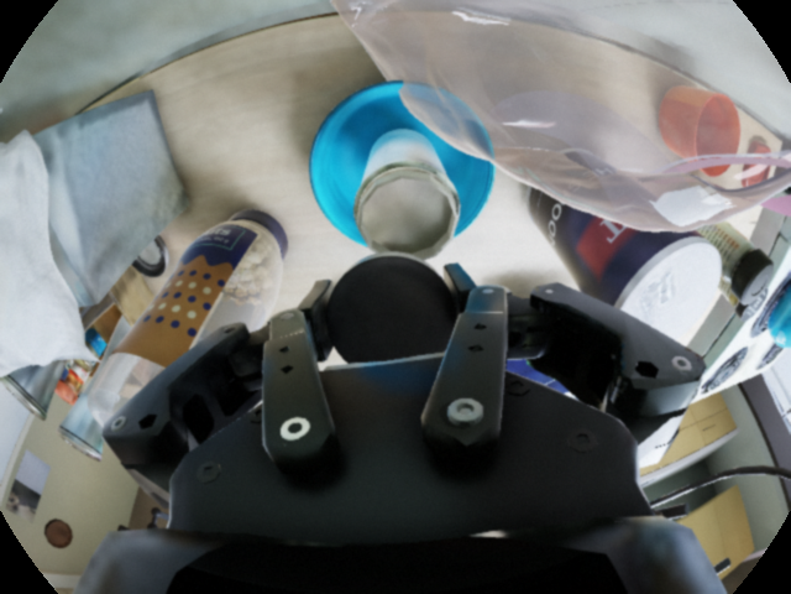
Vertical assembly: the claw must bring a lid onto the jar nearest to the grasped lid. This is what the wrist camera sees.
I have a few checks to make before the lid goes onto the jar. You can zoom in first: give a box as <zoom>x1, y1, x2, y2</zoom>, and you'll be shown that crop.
<zoom>290, 110, 570, 390</zoom>
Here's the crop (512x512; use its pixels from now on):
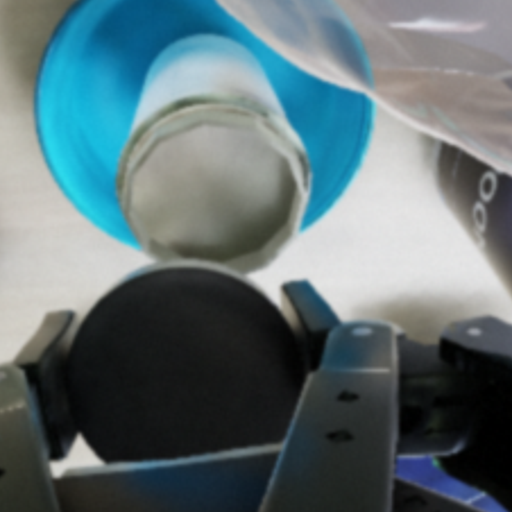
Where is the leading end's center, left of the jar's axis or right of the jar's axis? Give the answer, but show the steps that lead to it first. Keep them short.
Leading end at (185, 370), jar at (215, 206)
Gap along the axis ≈ 28.7 mm
Pushed straight on, it lands at (186, 294)
Its miss has a component of 30.8 px left
Scale that way ≈ 4.02 px/mm
Offset = 30.8 / 4.02 = 7.7 mm
=> left
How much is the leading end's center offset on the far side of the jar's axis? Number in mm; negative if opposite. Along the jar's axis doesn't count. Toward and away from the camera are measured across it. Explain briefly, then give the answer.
Leading end at (185, 370), jar at (215, 206)
Gap along the axis ≈ 28.7 mm
Pushed straight on, it lands at (186, 294)
Its miss has a component of 87.4 px farther from the camera
Scale that way ≈ 3.39 px/mm
Offset = 87.4 / 3.39 = 25.8 mm
=> 25.8
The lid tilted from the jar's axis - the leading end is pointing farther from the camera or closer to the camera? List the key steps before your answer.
If it were straight, the lid would be seen about 44° from end-on
It's seen about 18° from end-on
Its tail end leans 44 - 18 = 26° closer to the camera, so its leading end points farther from the camera
=> farther
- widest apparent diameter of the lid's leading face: 221 px
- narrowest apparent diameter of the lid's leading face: 209 px
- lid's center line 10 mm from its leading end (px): (184, 384)
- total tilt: 26°
